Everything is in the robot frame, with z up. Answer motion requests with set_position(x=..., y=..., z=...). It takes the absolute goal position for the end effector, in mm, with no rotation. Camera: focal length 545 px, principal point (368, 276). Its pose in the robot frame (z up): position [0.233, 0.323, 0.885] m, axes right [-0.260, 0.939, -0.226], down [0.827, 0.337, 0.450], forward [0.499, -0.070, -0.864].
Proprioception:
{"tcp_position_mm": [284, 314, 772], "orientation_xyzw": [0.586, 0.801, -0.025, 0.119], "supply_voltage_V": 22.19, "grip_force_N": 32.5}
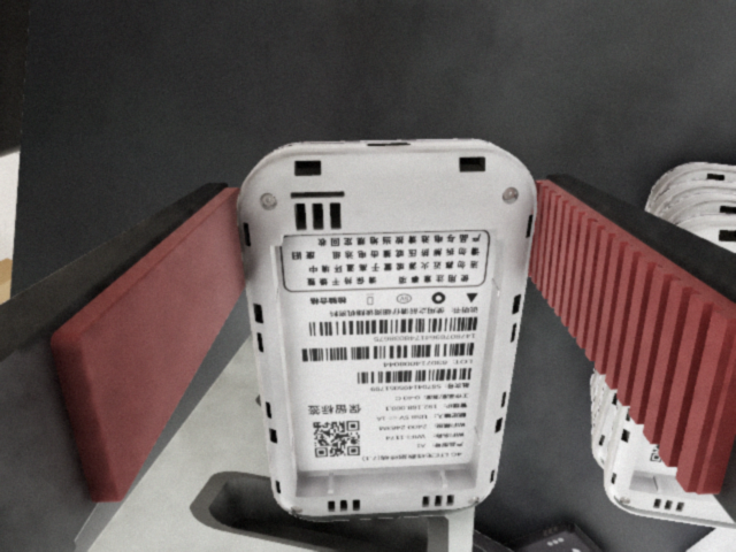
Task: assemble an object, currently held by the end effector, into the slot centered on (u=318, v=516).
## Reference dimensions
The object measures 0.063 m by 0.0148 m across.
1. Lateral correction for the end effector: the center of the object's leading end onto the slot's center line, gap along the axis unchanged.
set_position(x=289, y=296, z=778)
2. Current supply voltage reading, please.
22.19 V
